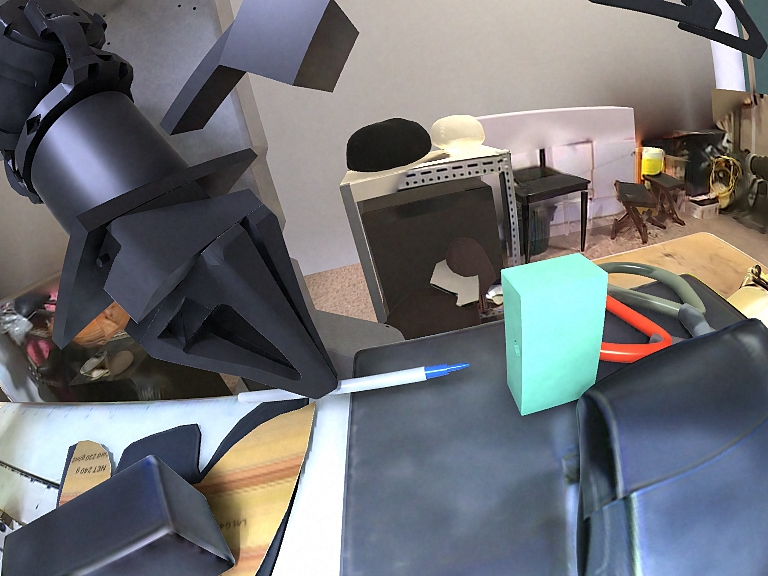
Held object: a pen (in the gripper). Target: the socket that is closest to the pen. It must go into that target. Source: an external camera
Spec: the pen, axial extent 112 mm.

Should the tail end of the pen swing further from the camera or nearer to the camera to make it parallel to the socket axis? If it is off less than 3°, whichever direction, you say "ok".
nearer
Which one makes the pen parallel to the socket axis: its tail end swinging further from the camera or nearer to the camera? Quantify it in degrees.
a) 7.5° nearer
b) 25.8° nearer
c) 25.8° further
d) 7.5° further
a
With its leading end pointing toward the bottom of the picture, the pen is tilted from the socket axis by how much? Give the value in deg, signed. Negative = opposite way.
0.8
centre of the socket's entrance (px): [516, 348]
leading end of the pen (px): [469, 364]
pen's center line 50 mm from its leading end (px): [353, 385]
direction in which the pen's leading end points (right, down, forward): [0.95, -0.22, -0.22]
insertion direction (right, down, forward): [0.97, -0.21, -0.09]
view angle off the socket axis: 75.5°
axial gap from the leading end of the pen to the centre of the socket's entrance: 21.5 mm
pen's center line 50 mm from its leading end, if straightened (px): [348, 387]
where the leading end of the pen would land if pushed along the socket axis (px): [519, 352]
